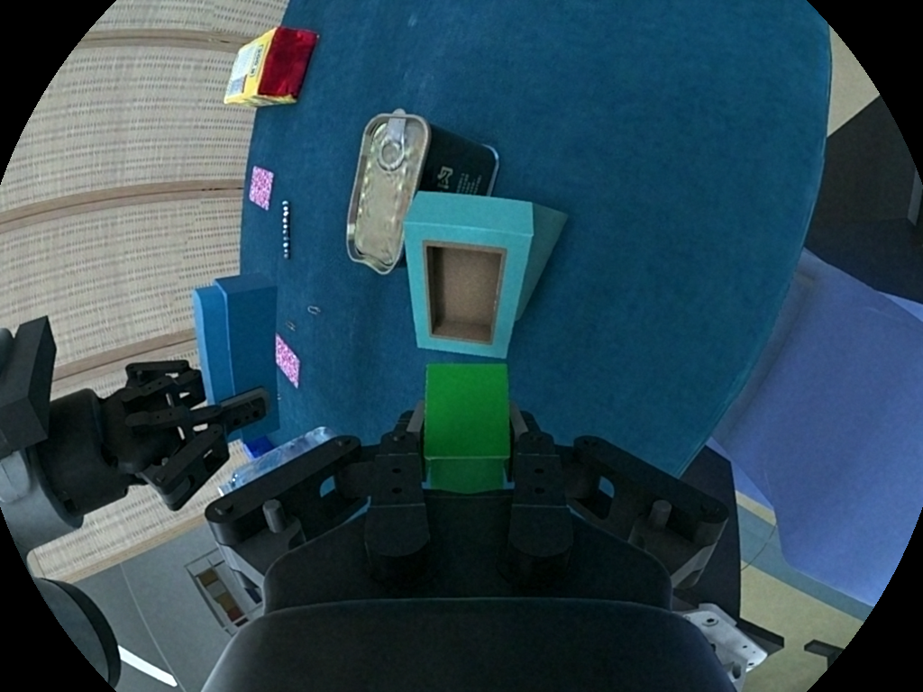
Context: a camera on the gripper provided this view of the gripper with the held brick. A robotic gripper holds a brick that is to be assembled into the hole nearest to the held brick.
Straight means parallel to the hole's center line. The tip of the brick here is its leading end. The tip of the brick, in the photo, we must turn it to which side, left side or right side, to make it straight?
right
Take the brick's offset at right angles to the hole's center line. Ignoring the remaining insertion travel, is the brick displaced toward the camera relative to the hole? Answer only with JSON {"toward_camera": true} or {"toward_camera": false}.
{"toward_camera": false}
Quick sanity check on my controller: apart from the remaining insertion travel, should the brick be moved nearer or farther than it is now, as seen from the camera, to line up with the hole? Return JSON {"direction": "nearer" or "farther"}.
{"direction": "nearer"}
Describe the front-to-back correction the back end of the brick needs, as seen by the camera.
Leaning toward the camera
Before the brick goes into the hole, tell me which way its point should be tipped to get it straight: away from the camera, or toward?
Away
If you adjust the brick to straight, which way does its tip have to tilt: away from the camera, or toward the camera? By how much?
Away from the camera, 12.8 degrees
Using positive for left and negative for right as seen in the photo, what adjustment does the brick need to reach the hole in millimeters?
+9.3 mm
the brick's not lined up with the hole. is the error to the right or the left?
to the right
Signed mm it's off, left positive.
-9.3 mm
